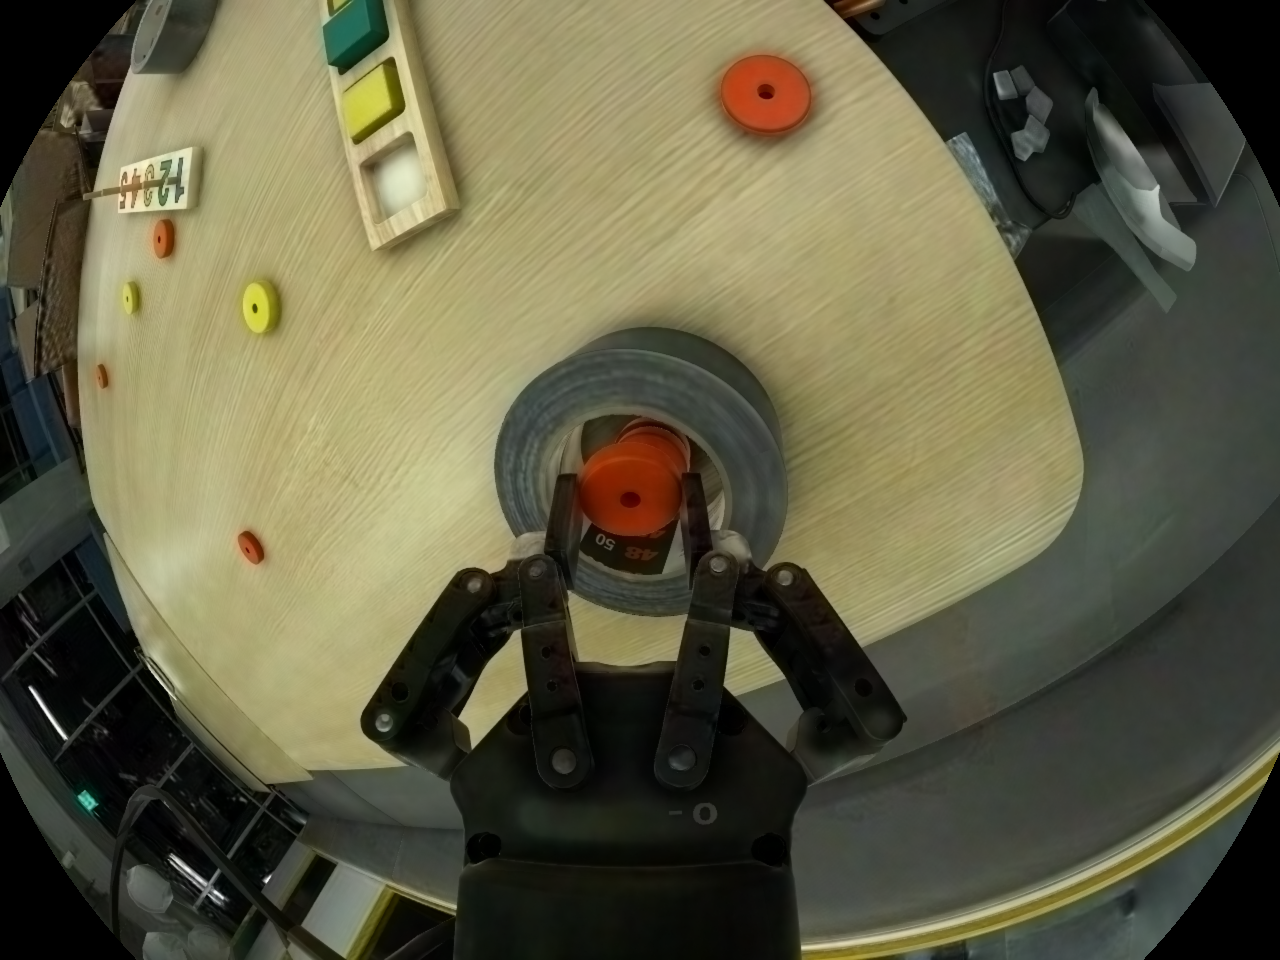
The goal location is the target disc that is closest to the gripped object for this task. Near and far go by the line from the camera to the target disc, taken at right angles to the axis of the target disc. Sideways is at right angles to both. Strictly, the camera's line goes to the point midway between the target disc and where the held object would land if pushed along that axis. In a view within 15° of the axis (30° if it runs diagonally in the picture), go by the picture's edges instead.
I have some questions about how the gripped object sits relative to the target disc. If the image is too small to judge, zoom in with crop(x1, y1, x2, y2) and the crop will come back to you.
crop(490, 260, 770, 540)
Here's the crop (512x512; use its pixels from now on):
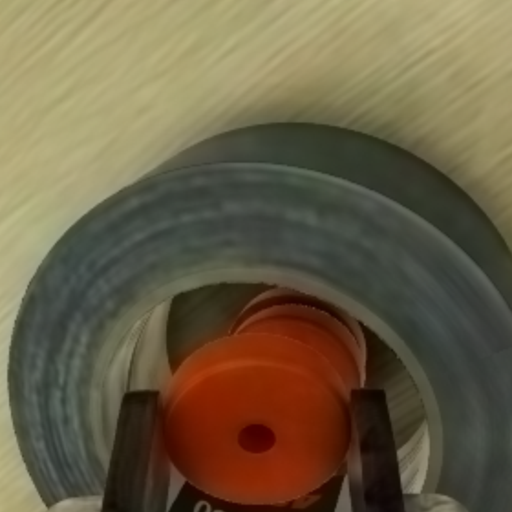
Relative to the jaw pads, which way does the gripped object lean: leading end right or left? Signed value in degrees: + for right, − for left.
0
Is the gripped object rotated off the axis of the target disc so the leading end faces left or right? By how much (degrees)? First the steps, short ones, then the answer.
Leading end at (256, 406)
10 mm back along its center line: (256, 438)
If it were straight, that would be at (244, 430)
The difference has a component of 14.5 px right
At about 5.18 px/mm, that's 14.5 / 5.18 = 2.8 mm
Its back end leans asin(2.8 / 10) = 16° that way, so its leading end points left
Final answer: Left, 16°
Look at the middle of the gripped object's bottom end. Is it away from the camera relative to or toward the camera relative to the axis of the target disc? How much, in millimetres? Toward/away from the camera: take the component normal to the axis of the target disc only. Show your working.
Leading end at (256, 406), target disc at (287, 384)
Gap along the axis ≈ 40.1 mm
Pushed straight on, it lands at (296, 332)
Its miss has a component of 51.1 px toward the camera
Scale that way ≈ 3.61 px/mm
Offset = 51.1 / 3.61 = 14.2 mm
Final answer: Toward, 14.2 mm
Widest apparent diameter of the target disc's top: 144 px
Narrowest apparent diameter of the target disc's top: 126 px
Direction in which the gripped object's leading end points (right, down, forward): [-0.01, -0.60, 0.80]
